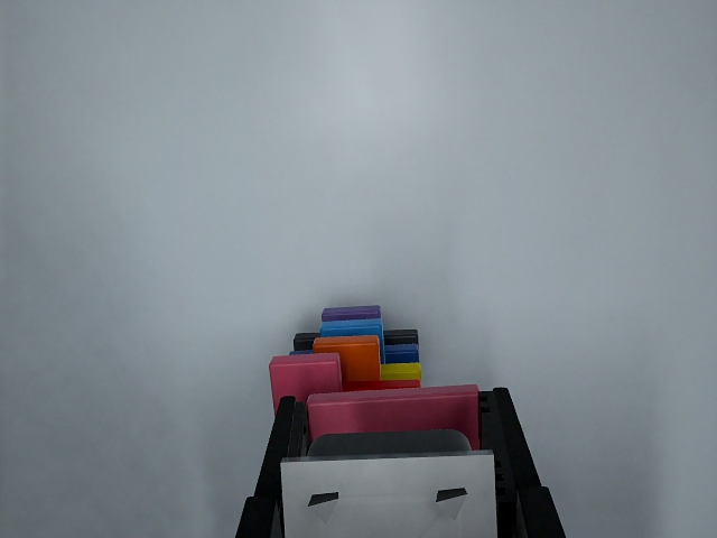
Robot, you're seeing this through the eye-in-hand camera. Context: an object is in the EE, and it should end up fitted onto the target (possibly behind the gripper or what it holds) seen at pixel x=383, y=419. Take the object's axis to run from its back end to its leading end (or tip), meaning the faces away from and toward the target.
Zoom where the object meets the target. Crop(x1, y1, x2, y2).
crop(280, 220, 540, 480)
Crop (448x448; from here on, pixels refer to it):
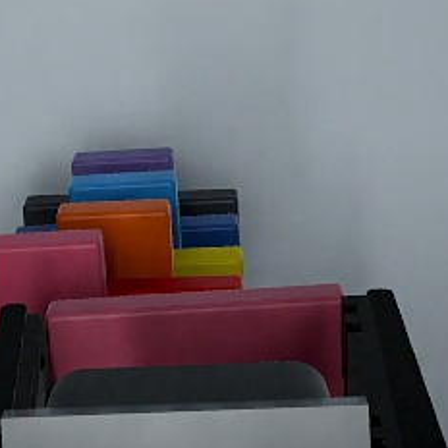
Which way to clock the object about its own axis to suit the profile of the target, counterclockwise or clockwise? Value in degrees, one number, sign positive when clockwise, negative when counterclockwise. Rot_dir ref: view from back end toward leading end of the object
2
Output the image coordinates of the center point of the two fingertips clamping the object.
[197, 344]
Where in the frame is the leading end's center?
[199, 352]
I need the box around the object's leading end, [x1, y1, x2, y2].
[48, 280, 348, 423]
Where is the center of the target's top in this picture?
[178, 344]
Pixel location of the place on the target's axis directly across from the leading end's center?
[175, 423]
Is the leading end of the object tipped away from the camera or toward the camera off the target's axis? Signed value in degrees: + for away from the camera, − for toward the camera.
4
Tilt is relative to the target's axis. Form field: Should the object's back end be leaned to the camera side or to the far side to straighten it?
The back end should be leaned 4° to the far side.
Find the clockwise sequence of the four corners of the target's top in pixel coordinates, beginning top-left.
[107, 292], [245, 287], [249, 396], [114, 399]
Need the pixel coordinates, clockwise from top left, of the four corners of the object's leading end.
[48, 299], [341, 280], [348, 406], [60, 423]
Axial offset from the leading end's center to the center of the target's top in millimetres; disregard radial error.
27 mm
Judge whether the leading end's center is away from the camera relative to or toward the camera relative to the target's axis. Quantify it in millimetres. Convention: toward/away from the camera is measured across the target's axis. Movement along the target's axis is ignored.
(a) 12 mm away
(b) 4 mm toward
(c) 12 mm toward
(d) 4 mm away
c
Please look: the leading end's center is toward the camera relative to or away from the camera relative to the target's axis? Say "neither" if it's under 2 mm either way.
Toward
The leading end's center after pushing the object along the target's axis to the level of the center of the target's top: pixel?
[199, 280]
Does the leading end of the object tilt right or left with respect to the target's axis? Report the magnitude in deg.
Left, 1 degree
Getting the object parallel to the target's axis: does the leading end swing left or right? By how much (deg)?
Right, 1 degree
